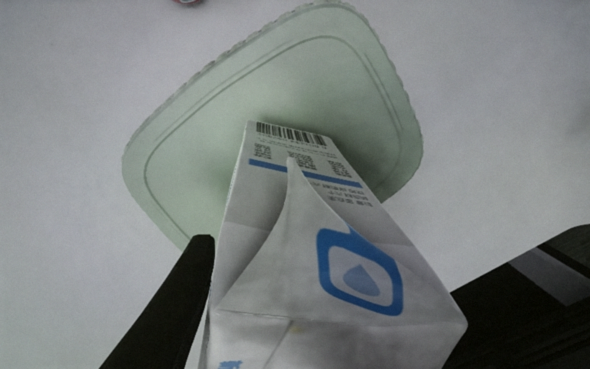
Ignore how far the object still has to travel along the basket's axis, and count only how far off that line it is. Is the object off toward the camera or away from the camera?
away from the camera

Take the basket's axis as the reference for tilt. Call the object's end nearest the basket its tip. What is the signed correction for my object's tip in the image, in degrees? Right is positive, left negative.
7°

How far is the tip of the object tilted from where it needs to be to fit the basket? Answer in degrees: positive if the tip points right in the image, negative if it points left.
-7°

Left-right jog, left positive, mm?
4.6 mm

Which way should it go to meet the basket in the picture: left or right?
Left

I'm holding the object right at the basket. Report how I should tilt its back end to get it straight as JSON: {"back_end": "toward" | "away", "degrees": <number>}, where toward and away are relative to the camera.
{"back_end": "toward", "degrees": 7}

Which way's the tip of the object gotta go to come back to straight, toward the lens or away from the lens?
Away

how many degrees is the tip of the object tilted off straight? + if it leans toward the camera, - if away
+7°
